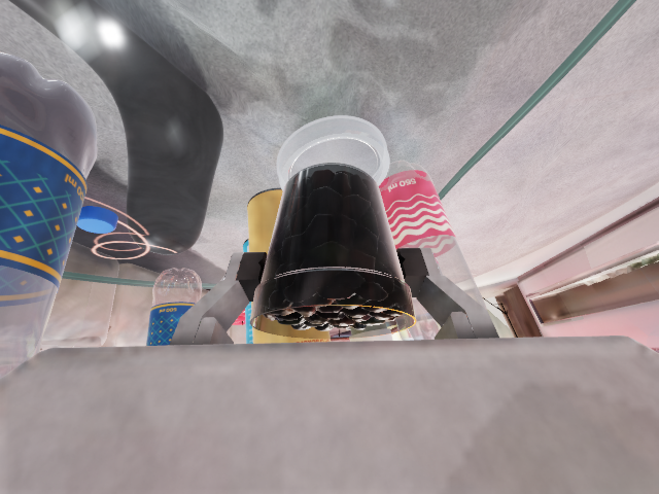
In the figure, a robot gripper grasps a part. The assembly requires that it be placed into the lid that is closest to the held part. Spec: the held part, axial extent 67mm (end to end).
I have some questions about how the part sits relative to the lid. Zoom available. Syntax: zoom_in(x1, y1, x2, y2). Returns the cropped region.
zoom_in(170, 0, 530, 360)
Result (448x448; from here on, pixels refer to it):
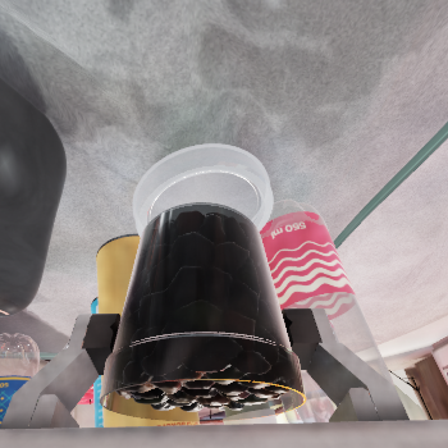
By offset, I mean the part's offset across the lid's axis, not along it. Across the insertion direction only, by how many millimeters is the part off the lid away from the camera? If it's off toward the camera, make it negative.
-14.8 mm
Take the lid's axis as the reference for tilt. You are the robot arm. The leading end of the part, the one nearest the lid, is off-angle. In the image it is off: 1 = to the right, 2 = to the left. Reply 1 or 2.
1
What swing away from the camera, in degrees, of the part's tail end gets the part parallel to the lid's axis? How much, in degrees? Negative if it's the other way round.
4
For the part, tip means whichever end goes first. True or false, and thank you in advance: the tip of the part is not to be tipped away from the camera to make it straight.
True
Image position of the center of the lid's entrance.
[205, 221]
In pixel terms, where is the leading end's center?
[200, 245]
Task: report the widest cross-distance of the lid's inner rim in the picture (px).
121 px
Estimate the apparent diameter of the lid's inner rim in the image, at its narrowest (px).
80 px
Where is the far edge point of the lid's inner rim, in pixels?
[212, 254]
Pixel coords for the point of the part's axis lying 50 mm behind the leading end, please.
[202, 357]
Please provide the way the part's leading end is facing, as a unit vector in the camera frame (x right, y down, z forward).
[-0.01, -0.88, 0.47]
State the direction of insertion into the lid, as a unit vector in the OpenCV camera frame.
[-0.17, -0.89, 0.42]
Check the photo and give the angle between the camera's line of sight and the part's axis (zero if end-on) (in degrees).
51°
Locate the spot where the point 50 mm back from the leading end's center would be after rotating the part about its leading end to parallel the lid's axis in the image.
[224, 357]
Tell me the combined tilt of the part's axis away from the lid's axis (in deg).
10°
